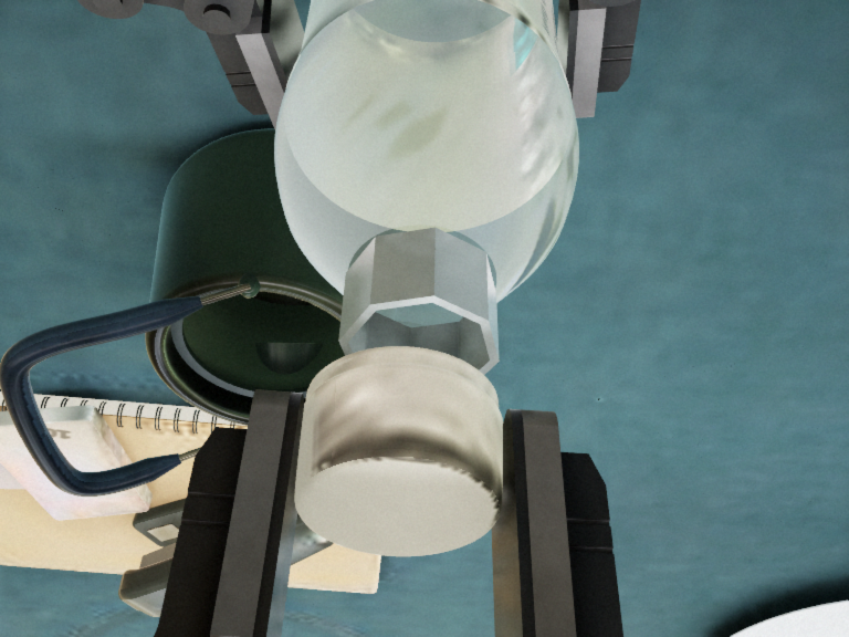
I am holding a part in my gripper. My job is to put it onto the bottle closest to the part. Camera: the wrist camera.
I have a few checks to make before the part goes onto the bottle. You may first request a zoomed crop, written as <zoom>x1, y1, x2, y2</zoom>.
<zoom>250, 200, 620, 570</zoom>
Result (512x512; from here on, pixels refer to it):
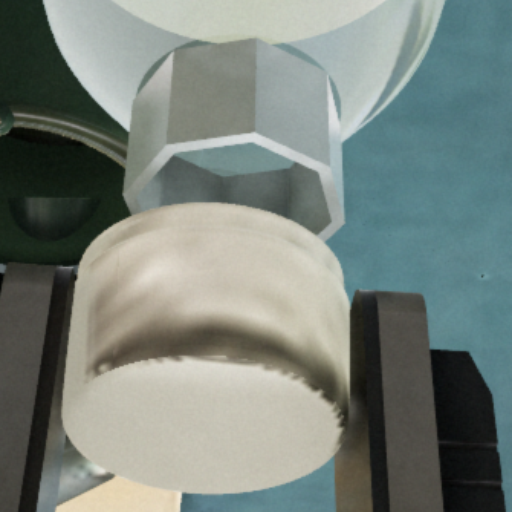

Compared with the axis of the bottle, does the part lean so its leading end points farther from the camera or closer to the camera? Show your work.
If it were straight, the part would be seen about 53° from end-on
It's seen about 55° from end-on
Its rear end leans 55 - 53 = 2° farther from the camera, so its leading end points closer to the camera
Answer: Closer

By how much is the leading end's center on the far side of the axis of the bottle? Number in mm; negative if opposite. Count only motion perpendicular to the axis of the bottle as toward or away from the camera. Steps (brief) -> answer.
Leading end at x=211, y=282, bottle at x=234, y=209
Gap along the axis ≈ 7.5 mm
Pushed straight on, it lands at x=213, y=231
Its miss has a component of 22.3 px farther from the camera
Scale that way ≈ 5.59 px/mm
Offset = 22.3 / 5.59 = 4.0 mm
Answer: +4.0
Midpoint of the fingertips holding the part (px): x=207, y=372
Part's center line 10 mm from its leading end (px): x=207, y=359
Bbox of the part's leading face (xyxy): [78, 200, 343, 353]
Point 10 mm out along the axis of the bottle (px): x=231, y=279
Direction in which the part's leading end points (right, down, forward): [0.02, -0.77, 0.64]
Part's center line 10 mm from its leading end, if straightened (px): x=207, y=356
